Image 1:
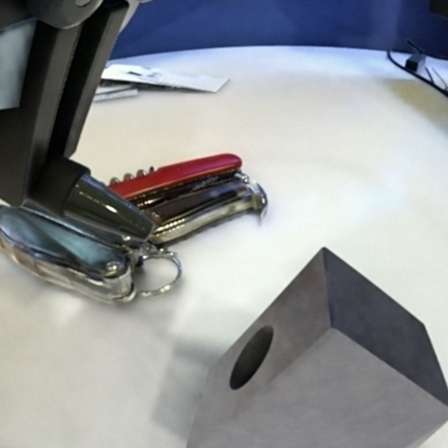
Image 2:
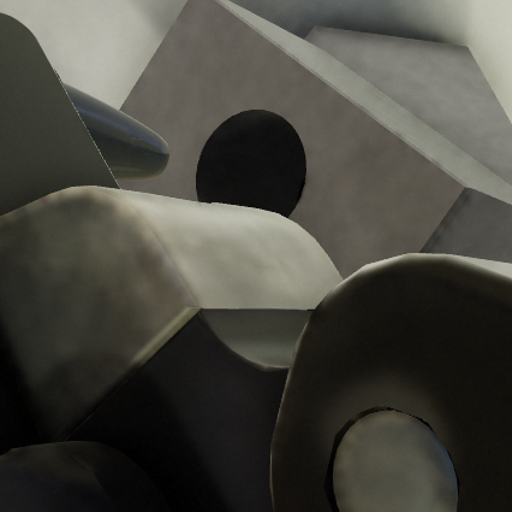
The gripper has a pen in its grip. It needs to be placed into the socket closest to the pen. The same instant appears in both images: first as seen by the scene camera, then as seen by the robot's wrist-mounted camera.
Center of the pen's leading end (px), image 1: (150, 233)
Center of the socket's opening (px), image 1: (250, 357)
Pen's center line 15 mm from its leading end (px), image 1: (85, 198)
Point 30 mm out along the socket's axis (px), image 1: (132, 283)
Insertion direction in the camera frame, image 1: [0.83, 0.54, 0.14]
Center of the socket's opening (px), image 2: (249, 173)
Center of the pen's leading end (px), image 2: (155, 157)
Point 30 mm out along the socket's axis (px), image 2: (91, 123)
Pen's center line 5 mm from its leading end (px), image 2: (120, 148)
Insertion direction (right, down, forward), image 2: [0.56, 0.18, 0.81]
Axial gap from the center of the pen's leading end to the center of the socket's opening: 32.1 mm
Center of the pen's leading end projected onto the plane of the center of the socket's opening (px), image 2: (320, 207)
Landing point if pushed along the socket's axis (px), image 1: (282, 318)

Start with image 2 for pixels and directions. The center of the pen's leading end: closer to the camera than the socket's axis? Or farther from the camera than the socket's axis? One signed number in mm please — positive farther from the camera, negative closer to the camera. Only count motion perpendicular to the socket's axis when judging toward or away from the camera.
-11.3

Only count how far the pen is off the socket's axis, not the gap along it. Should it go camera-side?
No.

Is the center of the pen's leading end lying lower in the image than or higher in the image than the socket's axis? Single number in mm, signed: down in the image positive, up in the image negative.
1.3

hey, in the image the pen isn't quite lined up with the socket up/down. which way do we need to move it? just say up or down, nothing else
up

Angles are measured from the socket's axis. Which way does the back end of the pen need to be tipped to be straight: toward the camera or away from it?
The back end needs to be tipped toward the camera.
